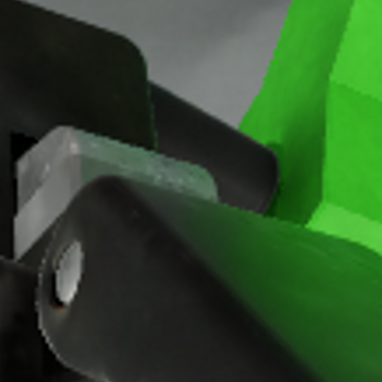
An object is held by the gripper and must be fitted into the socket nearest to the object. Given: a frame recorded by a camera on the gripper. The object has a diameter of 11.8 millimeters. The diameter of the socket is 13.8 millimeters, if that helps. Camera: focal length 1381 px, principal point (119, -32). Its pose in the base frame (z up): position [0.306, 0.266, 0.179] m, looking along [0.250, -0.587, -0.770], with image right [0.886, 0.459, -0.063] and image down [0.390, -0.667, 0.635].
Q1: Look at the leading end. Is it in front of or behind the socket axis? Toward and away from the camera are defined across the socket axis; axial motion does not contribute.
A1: in front
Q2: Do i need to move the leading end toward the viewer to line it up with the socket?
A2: no
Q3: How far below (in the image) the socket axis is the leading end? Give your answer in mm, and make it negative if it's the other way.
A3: 0.4
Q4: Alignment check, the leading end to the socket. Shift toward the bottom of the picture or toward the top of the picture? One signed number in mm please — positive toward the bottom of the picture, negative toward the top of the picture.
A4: -0.4
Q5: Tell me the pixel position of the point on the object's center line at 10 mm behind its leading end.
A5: (190, 159)
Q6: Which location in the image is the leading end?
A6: (258, 196)
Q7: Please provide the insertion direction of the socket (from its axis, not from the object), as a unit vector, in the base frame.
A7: [1.00, 0.00, 0.00]
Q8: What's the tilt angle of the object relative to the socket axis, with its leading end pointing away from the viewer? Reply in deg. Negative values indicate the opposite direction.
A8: -2
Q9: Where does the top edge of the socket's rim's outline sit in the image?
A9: (276, 141)
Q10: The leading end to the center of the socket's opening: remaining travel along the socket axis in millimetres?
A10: 2.3 mm
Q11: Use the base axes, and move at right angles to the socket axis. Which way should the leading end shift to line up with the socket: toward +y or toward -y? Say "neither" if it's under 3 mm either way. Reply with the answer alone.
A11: -y
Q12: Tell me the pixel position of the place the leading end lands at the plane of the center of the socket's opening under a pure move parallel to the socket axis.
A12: (274, 203)
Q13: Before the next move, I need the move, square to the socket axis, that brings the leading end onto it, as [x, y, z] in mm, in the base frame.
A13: [0.0, -4.2, -5.0]
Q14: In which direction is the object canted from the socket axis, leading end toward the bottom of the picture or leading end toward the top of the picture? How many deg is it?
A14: down, 7°
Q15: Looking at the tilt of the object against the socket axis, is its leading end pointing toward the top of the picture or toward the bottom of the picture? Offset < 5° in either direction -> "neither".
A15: down
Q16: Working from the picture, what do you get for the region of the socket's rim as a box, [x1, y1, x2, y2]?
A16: [229, 141, 285, 244]
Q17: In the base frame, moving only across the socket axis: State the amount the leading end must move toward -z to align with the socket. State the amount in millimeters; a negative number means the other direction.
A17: 5.0
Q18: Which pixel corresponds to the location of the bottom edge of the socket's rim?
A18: (236, 243)
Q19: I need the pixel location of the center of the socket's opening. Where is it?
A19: (256, 192)
